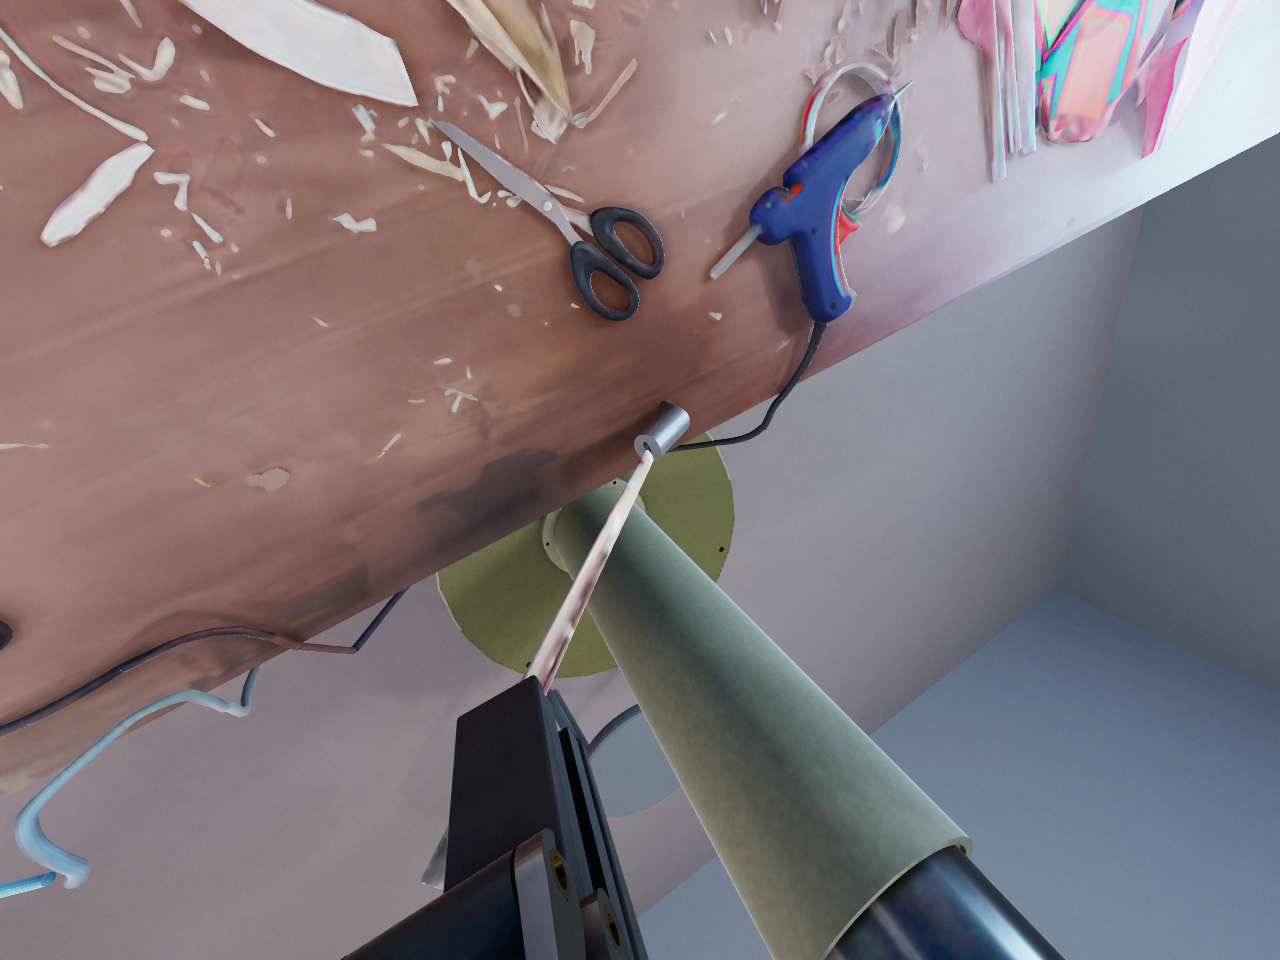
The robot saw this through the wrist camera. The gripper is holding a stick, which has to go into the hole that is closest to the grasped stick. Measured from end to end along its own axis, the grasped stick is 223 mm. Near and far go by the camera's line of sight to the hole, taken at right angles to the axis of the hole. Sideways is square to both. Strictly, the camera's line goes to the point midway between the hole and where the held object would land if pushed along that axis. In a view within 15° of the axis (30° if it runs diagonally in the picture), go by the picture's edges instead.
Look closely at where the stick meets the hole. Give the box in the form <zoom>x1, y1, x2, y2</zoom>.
<zoom>600, 390, 700, 490</zoom>
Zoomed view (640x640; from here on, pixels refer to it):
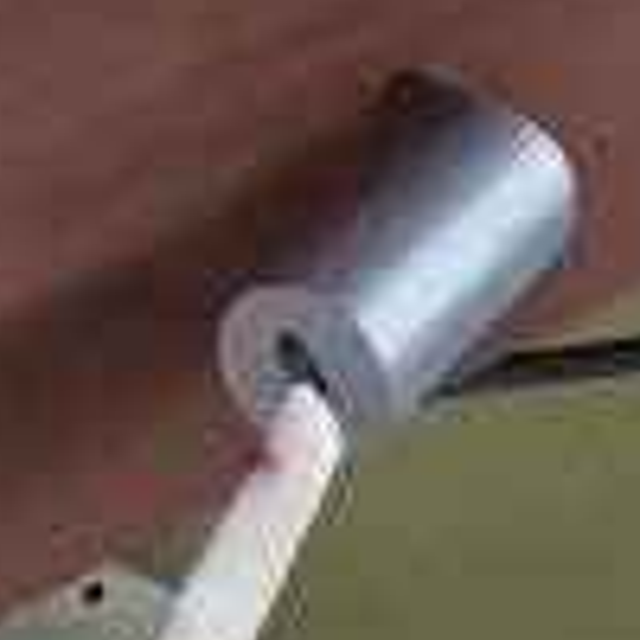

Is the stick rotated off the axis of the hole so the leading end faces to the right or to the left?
Left

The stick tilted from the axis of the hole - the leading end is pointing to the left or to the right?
Left

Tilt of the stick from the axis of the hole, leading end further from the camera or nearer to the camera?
Further

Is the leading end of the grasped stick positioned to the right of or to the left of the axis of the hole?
Right

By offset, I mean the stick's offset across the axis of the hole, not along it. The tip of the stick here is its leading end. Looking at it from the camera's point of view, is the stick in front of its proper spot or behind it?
front

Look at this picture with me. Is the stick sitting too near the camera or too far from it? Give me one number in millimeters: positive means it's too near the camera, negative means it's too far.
+7.7 mm
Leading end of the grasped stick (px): [317, 416]
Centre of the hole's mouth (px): [303, 374]
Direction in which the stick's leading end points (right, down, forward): [0.23, -0.48, 0.85]
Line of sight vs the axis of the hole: 43°
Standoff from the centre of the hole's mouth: 11.1 mm
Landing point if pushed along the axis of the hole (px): [370, 363]
